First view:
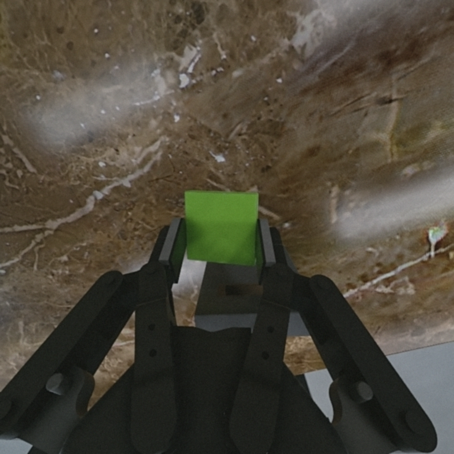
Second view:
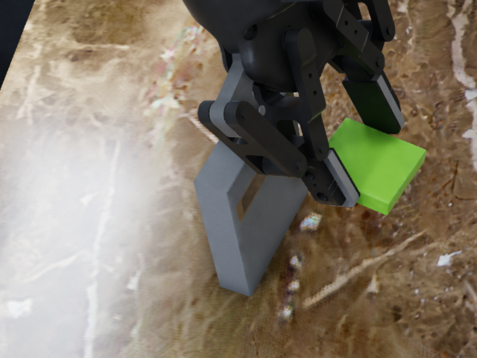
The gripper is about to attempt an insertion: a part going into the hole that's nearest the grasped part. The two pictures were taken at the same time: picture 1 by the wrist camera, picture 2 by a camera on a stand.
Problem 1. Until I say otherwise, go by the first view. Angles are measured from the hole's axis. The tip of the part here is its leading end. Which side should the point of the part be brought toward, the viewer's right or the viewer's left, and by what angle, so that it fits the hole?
The viewer's right, 4°

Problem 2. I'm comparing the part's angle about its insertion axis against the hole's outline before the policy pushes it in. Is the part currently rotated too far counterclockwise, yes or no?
No.

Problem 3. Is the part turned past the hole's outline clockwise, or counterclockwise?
clockwise

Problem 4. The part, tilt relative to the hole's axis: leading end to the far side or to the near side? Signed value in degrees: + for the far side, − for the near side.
-6

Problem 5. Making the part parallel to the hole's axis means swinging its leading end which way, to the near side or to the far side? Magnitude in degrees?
far side, 6°

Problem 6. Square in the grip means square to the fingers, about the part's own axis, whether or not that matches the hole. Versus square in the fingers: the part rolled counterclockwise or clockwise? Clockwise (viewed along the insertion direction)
clockwise

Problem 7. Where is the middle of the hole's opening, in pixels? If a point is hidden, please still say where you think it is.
(258, 288)

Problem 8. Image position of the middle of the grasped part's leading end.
(221, 260)

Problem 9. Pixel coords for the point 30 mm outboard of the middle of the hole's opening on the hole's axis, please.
(258, 252)

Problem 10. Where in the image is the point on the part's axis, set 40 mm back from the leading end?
(221, 204)

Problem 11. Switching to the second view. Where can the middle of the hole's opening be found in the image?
(263, 171)

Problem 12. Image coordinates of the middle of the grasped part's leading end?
(325, 148)

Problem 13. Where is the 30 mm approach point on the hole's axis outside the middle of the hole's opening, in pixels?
(314, 186)

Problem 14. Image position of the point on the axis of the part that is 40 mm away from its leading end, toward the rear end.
(392, 176)

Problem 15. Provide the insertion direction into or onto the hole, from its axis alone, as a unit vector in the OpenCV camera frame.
[-0.89, -0.27, 0.36]

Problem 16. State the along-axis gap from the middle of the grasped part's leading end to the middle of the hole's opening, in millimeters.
24.9 mm

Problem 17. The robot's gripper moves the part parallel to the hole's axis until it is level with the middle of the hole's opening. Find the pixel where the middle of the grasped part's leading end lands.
(283, 136)

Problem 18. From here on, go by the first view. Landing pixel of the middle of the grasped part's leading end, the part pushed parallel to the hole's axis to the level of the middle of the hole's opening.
(223, 290)

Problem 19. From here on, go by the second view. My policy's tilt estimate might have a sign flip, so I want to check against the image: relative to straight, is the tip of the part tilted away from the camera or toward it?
The tip is tilted toward the camera.
